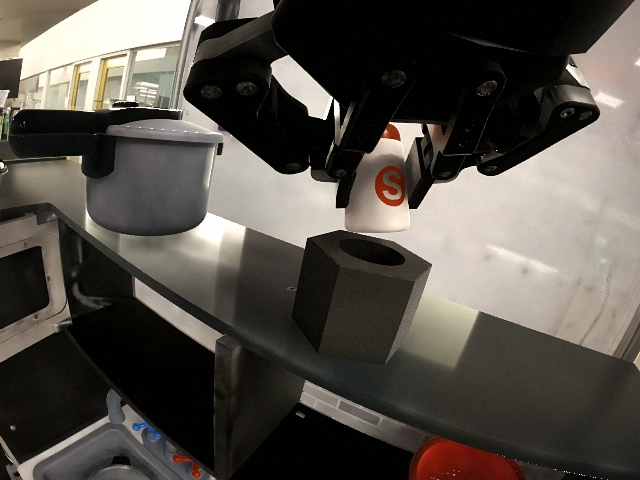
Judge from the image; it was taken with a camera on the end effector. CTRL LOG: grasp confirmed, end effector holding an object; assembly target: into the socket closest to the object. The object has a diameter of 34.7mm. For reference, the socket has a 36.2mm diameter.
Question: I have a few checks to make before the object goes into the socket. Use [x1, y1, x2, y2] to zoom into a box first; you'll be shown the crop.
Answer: [260, 110, 450, 300]
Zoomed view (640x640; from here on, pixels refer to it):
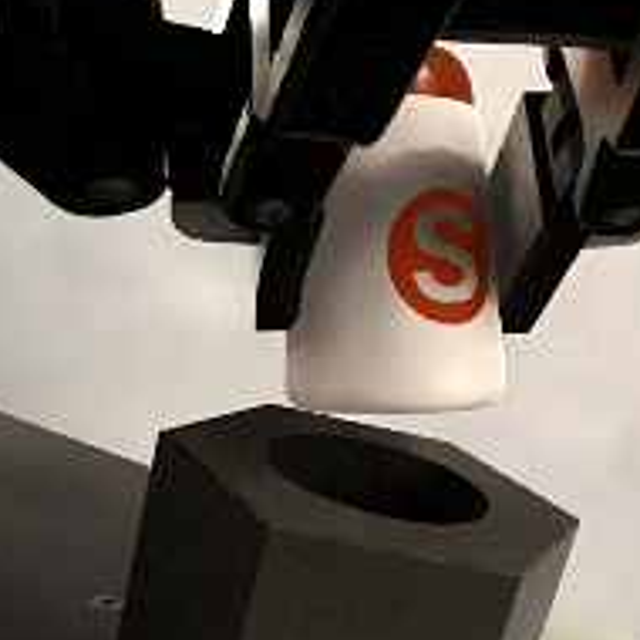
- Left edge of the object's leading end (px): (290, 409)
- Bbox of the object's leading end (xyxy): [290, 401, 500, 415]
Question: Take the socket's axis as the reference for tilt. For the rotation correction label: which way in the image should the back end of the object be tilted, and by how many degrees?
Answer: Right, 16°
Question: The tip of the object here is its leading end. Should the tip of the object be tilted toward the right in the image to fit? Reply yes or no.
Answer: no
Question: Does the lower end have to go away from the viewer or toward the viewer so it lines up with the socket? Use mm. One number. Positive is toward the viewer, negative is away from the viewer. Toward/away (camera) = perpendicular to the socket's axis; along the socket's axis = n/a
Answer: 6
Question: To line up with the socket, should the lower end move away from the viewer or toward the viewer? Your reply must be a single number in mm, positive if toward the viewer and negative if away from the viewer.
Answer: 6
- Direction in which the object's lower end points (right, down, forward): [0.03, 1.00, 0.09]
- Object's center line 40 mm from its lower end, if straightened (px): (457, 157)
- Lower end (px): (395, 407)
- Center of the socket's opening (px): (377, 475)
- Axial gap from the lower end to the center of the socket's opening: 10 mm
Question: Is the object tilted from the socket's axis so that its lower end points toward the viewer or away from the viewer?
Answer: Toward
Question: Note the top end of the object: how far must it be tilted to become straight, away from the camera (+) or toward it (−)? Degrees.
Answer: -9°
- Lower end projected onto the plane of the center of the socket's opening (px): (380, 465)
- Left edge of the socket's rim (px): (264, 445)
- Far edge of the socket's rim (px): (385, 445)
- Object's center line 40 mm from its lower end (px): (387, 153)
